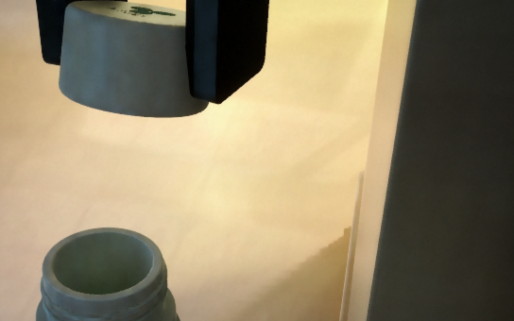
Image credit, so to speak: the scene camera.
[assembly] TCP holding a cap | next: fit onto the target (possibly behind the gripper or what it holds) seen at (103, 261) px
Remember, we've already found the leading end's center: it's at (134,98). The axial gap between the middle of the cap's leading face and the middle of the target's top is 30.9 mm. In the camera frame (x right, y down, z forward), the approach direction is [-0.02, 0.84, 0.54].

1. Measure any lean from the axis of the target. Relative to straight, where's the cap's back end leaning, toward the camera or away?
It's leaning away from the camera.
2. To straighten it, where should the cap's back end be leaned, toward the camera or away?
It should be leaned toward the camera.
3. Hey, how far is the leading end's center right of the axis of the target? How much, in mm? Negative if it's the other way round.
8.0
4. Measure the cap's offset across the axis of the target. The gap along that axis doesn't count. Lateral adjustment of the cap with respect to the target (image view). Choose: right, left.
Left
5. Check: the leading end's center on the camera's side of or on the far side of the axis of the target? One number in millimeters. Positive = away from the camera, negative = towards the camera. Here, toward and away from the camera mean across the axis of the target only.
12.3
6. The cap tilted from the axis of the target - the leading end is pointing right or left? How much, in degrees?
left, 9°
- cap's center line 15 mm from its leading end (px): (142,24)
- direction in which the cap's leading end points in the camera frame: [-0.14, 0.94, 0.31]
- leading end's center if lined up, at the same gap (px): (93,130)
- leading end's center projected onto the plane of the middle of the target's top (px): (139,224)
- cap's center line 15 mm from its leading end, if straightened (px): (131,28)
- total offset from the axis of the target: 14.7 mm
